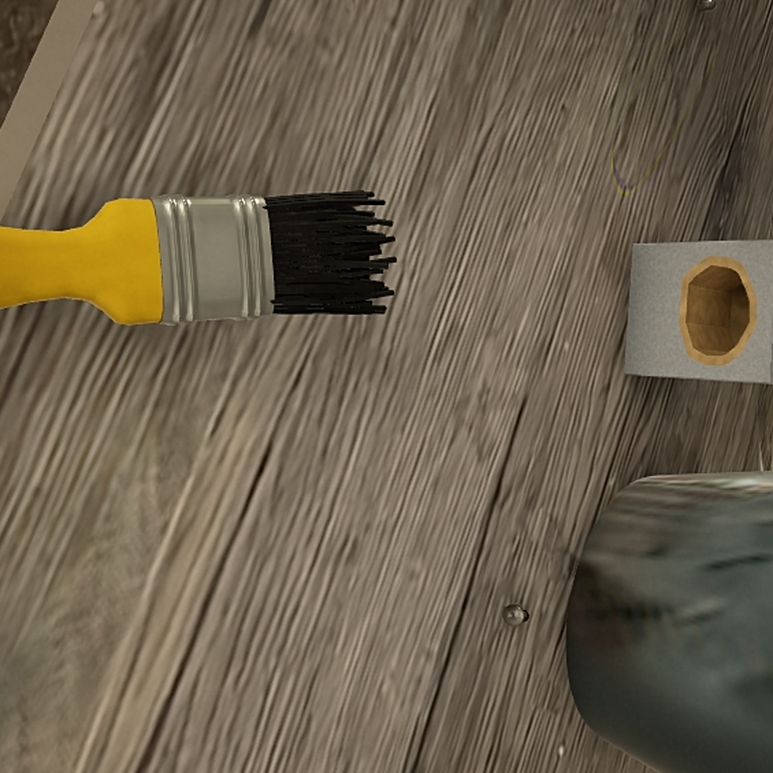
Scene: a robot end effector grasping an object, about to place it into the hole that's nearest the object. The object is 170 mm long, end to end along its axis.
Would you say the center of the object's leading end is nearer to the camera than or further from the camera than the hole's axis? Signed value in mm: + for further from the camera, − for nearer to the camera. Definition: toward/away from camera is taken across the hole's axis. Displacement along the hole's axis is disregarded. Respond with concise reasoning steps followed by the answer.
Leading end at [377, 251], hole at [717, 310]
Gap along the axis ≈ 172.9 mm
Pushed straight in, it lands at [717, 308]
Its miss has a component of 0.7 px further from the camera
Scale that way ≈ 2.79 px/mm
Offset = 0.7 / 2.79 = 0.3 mm
Answer: 0.3
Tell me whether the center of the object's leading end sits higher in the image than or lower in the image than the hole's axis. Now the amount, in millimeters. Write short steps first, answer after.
Leading end at [377, 251], hole at [717, 310]
Gap along the axis ≈ 172.9 mm
Pushed straight in, it lands at [717, 308]
Its miss has a component of 1.3 px toward the top of the picture
Scale that way ≈ 2.92 px/mm
Offset = 1.3 / 2.92 = 0.4 mm
Answer: Higher, 0.4 mm
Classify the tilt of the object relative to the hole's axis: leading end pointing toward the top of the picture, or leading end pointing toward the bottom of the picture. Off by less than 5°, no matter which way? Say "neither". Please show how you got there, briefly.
Leading end at [377, 251]
50 mm back along its center line: [182, 259]
If it were straight, that would be at [209, 223]
The difference has a component of 40.8 px toward the bottom of the picture
At about 4.89 px/mm, that's 40.8 / 4.89 = 8.3 mm
Its tail end leans asin(8.3 / 50) = 10° that way, so its leading end points toward the top of the picture
Answer: Up
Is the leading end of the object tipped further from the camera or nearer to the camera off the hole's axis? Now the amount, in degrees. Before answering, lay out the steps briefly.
Leading end at [377, 251]
50 mm back along its center line: [182, 259]
If it were straight, that would be at [209, 223]
The difference has a component of 26.2 px further from the camera
At about 2.94 px/mm, that's 26.2 / 2.94 = 8.9 mm
Its tail end leans asin(8.9 / 50) = 10° that way, so its leading end points nearer to the camera
Answer: Nearer, 10°
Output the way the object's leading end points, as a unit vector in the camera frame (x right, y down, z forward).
[0.85, -0.09, 0.51]
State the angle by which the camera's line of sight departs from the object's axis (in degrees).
54°
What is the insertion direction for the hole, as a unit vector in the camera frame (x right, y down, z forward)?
[0.73, 0.04, 0.68]
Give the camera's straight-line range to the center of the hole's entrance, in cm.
39.3 cm
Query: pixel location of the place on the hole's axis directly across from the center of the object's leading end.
[377, 253]
